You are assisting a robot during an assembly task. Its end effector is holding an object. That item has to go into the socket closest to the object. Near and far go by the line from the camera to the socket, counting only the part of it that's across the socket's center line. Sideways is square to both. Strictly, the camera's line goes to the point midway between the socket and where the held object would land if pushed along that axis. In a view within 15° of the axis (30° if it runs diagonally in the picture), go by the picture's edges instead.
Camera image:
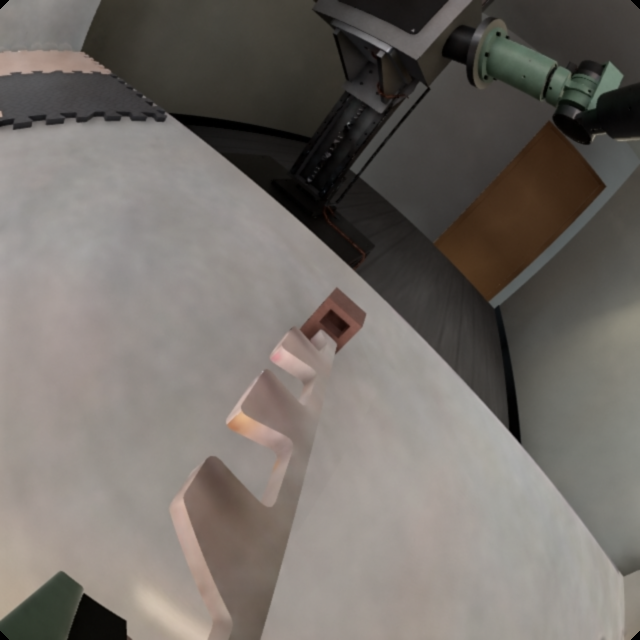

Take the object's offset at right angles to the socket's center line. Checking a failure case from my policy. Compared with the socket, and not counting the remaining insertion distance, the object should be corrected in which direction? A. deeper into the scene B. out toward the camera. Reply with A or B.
B
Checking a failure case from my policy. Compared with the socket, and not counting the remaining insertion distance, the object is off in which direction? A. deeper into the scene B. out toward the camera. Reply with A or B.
A
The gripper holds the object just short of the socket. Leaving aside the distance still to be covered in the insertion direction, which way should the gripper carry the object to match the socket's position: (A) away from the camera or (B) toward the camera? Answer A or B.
B
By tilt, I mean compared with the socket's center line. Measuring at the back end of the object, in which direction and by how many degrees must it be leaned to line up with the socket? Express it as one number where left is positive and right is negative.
+4.8°
